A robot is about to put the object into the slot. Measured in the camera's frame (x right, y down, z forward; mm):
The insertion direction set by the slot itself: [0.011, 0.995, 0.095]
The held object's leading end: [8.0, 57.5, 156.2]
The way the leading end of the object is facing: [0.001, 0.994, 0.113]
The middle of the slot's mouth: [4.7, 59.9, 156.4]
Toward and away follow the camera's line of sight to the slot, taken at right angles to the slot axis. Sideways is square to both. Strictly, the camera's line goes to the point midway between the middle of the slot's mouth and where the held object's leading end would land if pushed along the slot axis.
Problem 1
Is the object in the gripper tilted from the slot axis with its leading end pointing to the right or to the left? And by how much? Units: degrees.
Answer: 1° left
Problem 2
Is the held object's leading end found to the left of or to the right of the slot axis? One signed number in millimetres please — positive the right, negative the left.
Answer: 3.3
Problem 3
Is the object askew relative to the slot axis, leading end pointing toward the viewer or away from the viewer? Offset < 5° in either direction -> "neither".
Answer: neither
